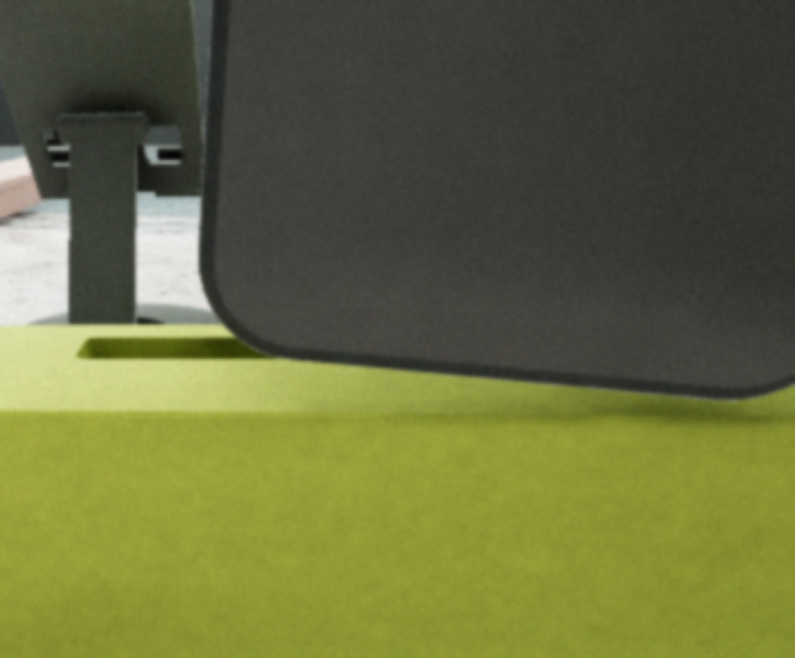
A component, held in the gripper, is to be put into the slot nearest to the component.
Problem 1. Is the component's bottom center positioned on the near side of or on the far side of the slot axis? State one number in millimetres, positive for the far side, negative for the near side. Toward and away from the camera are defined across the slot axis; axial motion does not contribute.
-15
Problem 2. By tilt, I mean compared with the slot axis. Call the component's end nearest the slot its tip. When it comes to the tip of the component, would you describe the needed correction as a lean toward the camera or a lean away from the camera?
Away
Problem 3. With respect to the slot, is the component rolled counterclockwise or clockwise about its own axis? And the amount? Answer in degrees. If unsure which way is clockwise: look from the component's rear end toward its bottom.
2 degrees clockwise
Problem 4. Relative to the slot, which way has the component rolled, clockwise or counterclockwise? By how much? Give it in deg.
2 degrees clockwise
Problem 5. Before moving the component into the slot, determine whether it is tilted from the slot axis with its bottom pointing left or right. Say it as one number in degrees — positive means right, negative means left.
-4
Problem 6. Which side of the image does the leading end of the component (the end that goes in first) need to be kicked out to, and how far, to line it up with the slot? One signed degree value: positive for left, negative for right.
-4°
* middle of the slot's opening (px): x=314, y=347
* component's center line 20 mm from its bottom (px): x=522, y=204
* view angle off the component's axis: 72 degrees
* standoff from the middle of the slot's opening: 4 mm
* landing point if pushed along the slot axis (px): x=484, y=405
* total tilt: 6 degrees
